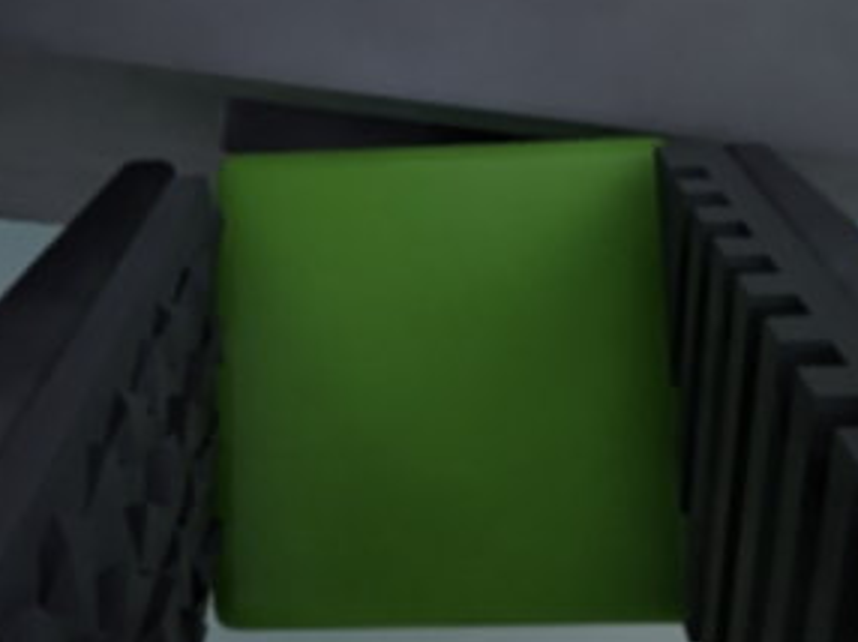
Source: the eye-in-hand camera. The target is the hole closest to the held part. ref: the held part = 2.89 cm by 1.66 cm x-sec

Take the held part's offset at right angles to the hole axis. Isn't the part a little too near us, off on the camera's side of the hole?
Yes

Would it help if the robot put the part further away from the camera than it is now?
Yes

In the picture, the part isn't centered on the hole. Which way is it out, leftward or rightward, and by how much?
Rightward, 2 mm

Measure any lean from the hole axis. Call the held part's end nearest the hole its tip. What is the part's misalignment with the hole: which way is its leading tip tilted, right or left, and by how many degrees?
Left, 7 degrees

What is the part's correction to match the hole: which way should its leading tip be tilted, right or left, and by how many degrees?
Right, 7 degrees

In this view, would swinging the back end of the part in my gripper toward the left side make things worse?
No
